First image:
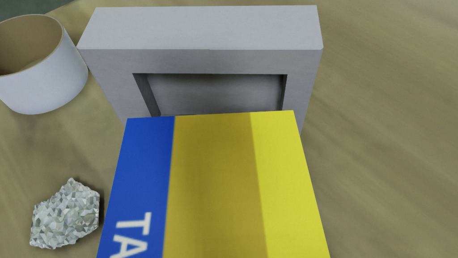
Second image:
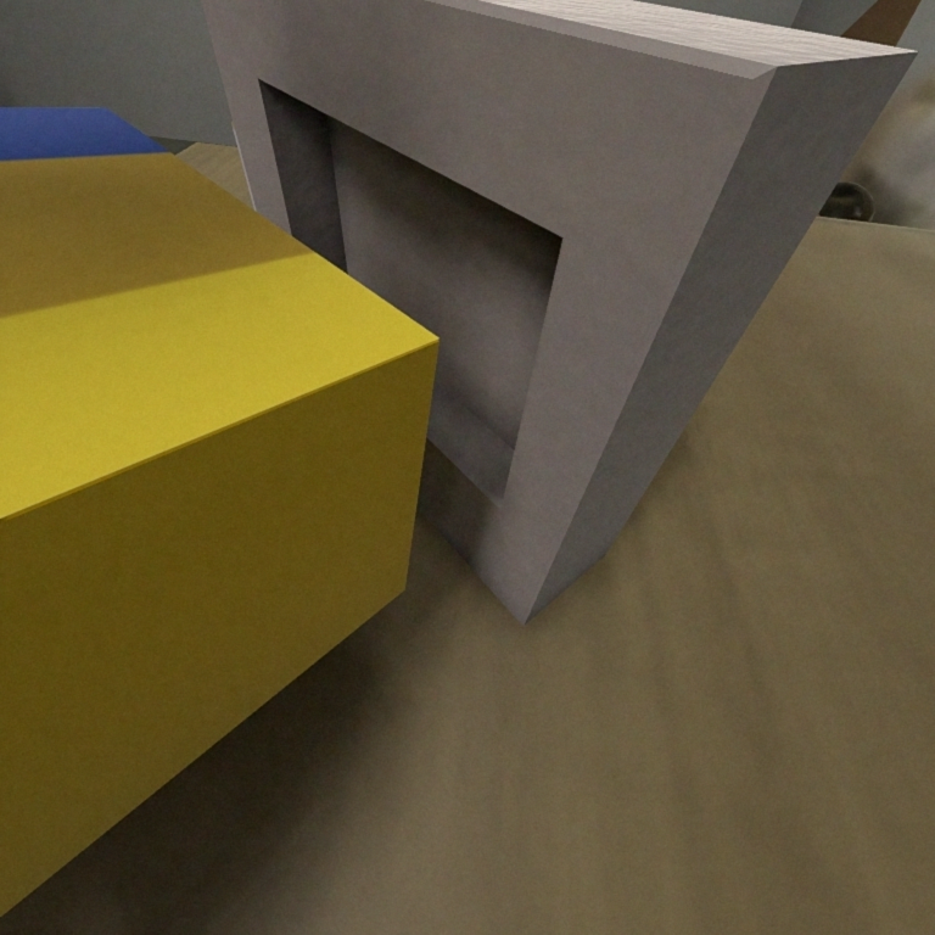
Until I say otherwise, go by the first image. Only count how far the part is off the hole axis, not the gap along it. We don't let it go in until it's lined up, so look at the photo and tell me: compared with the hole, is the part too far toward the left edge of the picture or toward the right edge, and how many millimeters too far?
Toward the right edge, 3.0 mm

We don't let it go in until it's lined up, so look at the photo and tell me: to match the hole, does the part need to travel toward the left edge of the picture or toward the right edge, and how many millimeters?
Toward the left edge, 3.0 mm

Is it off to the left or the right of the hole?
right

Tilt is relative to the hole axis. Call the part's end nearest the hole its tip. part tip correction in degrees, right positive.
5.6

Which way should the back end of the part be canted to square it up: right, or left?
It should be canted left.

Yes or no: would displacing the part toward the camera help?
Yes

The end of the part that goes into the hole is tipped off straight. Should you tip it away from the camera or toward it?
toward

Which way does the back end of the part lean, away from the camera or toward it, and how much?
Toward the camera, 6.5 degrees.

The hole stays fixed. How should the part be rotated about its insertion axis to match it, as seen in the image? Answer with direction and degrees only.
counterclockwise 1.8 degrees

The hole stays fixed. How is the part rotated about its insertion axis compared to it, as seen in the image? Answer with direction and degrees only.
clockwise 1.8 degrees

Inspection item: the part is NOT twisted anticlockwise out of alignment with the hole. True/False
True
